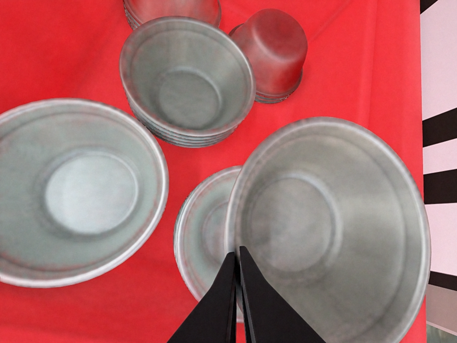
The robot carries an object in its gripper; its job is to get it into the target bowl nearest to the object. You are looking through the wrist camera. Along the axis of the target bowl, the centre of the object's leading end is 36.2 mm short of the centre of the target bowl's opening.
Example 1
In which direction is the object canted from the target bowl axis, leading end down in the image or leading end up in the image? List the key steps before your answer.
Leading end at (292, 223)
50 mm back along its center line: (337, 231)
If it were straight, that would be at (338, 225)
The difference has a component of 6.6 px down in the image
At about 1.64 px/mm, that's 6.6 / 1.64 = 4.0 mm
Its back end leans asin(4.0 / 50) = 5° that way, so its leading end points up in the image
Answer: up
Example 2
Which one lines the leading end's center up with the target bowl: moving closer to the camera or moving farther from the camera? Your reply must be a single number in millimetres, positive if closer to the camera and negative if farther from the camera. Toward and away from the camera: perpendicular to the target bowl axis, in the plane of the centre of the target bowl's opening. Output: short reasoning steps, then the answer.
Leading end at (292, 223), target bowl at (254, 237)
Gap along the axis ≈ 36.2 mm
Pushed straight in, it lands at (271, 222)
Its miss has a component of 16.6 px farther from the camera
Scale that way ≈ 0.91 px/mm
Offset = 16.6 / 0.91 = 18.2 mm
Answer: +18.2
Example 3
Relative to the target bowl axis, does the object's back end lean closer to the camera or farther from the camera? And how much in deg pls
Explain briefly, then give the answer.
Leading end at (292, 223)
50 mm back along its center line: (337, 231)
If it were straight, that would be at (338, 225)
The difference has a component of 1.1 px closer to the camera
At about 1.31 px/mm, that's 1.1 / 1.31 = 0.8 mm
Its back end leans asin(0.8 / 50) = 1° that way, so its leading end points farther from the camera
Answer: closer, 1°
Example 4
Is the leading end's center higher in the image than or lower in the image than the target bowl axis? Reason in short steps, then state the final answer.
Leading end at (292, 223), target bowl at (254, 237)
Gap along the axis ≈ 36.2 mm
Pushed straight in, it lands at (271, 222)
Its miss has a component of 16.5 px up in the image
Scale that way ≈ 1.03 px/mm
Offset = 16.5 / 1.03 = 16.0 mm
Answer: higher
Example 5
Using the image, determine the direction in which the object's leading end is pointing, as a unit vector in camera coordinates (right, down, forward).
[-0.26, 0.14, 0.96]
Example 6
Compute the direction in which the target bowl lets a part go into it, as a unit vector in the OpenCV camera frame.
[-0.29, 0.22, 0.93]
